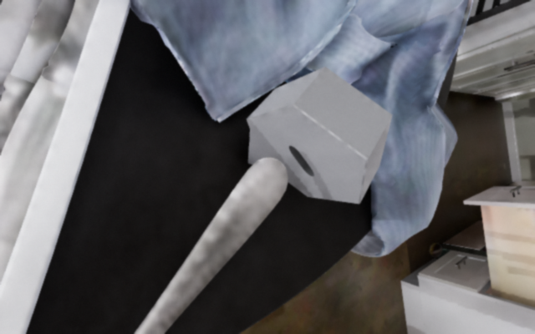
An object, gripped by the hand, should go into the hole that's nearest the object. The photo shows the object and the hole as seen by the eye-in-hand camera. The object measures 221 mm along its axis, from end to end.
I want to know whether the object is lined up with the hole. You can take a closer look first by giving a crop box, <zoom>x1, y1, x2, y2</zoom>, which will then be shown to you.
<zoom>70, 40, 340, 310</zoom>
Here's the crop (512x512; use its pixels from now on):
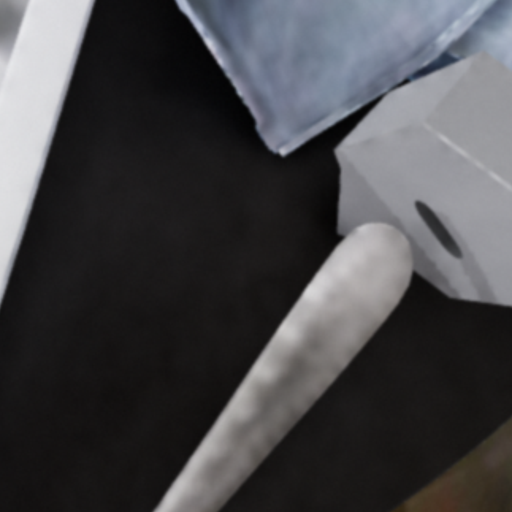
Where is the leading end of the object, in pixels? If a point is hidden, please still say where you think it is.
(401, 234)
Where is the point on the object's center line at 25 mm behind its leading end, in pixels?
(335, 319)
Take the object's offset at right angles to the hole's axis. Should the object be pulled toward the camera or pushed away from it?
pushed
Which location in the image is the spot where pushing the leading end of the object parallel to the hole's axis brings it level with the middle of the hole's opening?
(428, 198)
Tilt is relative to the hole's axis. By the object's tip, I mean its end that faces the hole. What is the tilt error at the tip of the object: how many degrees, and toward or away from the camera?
7° toward the camera
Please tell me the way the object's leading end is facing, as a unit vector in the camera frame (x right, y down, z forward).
[0.59, -0.75, 0.29]
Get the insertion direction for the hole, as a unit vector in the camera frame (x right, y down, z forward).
[0.56, -0.72, 0.41]
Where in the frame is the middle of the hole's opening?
(439, 230)
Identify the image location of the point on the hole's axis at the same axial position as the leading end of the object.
(414, 265)
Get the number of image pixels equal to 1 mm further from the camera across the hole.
1.9
